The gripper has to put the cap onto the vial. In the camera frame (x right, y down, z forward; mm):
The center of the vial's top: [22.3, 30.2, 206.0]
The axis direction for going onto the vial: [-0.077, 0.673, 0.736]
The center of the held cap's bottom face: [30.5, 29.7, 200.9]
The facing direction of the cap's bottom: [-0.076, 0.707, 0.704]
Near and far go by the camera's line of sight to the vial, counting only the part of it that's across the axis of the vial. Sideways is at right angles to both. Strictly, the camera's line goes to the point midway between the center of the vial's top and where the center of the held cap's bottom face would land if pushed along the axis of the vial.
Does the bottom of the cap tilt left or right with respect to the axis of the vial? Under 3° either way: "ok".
ok
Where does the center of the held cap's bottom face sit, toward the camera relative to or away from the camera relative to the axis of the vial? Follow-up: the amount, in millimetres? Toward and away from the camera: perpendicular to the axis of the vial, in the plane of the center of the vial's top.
0 mm
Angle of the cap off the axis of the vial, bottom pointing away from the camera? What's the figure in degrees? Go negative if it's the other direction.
-3
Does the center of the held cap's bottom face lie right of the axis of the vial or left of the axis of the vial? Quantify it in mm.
right, 8 mm
